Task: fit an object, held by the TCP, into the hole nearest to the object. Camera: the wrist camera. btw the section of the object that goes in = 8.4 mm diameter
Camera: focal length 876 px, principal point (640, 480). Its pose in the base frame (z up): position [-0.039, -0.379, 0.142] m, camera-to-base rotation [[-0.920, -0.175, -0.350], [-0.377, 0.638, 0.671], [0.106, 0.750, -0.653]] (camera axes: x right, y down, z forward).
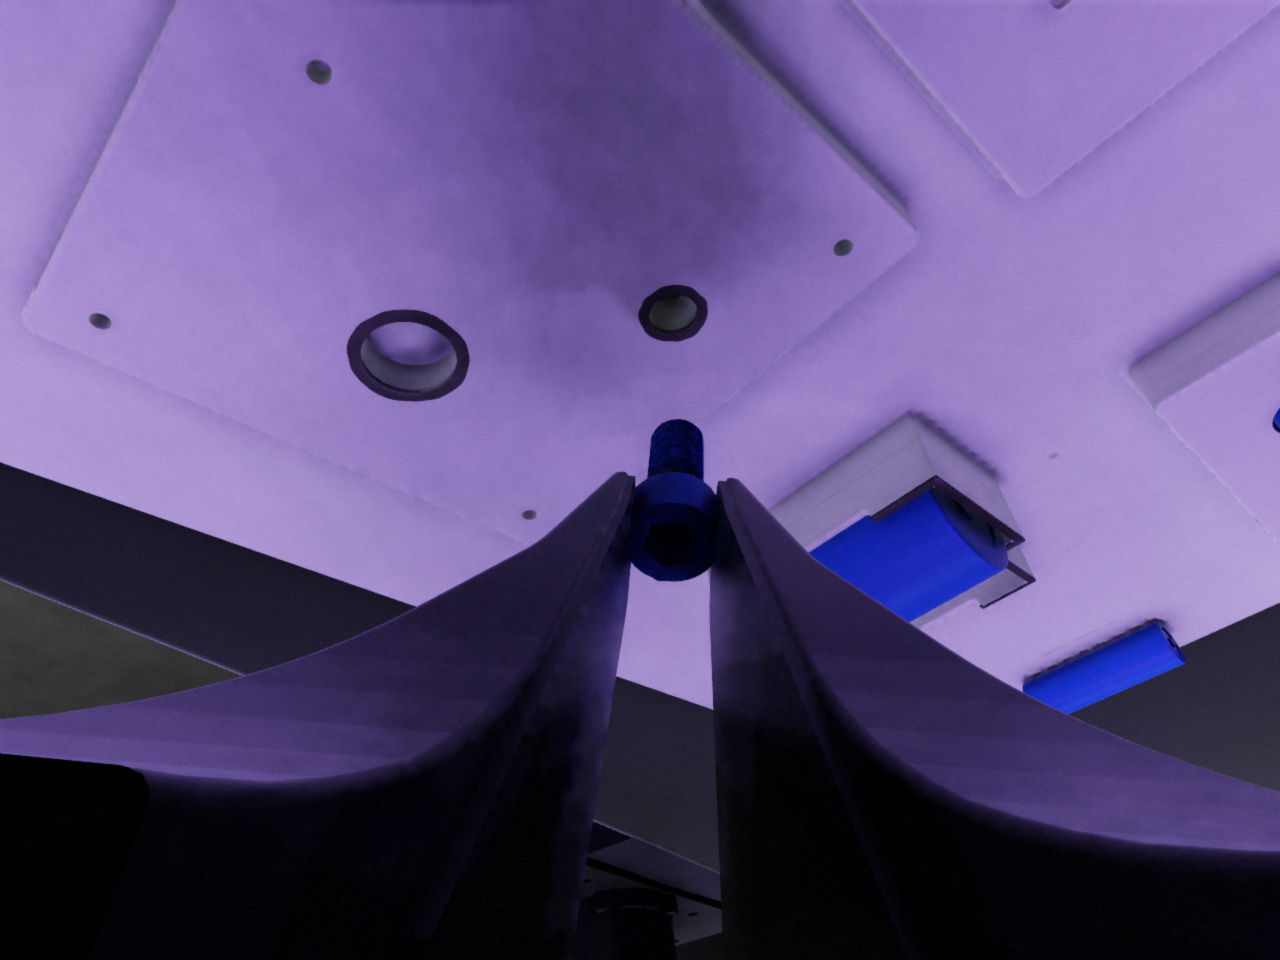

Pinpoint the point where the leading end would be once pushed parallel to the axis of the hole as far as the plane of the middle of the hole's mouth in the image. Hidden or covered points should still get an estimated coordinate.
(654, 314)
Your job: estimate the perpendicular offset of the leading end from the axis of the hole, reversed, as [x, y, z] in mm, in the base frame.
[-3.4, -1.1, 0.0]
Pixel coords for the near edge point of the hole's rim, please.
(669, 295)
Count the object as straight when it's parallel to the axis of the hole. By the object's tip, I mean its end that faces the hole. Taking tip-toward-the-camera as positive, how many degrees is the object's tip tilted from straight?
-19 degrees
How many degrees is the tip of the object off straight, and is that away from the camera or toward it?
19°, away from the camera
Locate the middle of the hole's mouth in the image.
(673, 314)
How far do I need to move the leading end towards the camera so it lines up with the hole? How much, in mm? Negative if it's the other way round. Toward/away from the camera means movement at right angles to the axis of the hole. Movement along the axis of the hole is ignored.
-0.8
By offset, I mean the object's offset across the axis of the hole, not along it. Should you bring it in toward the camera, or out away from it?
Out away from it
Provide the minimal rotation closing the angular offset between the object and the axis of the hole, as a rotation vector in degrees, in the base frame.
[-13, -16, 0]
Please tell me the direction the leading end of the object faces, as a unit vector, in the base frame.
[-0.27, 0.22, -0.94]
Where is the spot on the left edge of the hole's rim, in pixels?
(649, 319)
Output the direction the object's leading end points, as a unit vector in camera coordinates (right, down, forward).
[0.06, -0.52, 0.85]
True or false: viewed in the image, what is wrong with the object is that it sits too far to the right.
False
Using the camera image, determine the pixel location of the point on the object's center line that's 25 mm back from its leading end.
(672, 530)
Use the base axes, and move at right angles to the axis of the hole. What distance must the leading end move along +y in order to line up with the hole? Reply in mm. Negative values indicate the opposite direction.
-1.1
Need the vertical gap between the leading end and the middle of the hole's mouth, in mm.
31.8 mm
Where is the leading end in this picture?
(677, 440)
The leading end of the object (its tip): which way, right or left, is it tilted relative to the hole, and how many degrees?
Right, 6°
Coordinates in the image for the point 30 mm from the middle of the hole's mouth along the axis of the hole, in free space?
(697, 431)
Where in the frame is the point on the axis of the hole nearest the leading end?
(699, 439)
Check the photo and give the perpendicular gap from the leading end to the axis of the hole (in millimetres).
3.6 mm
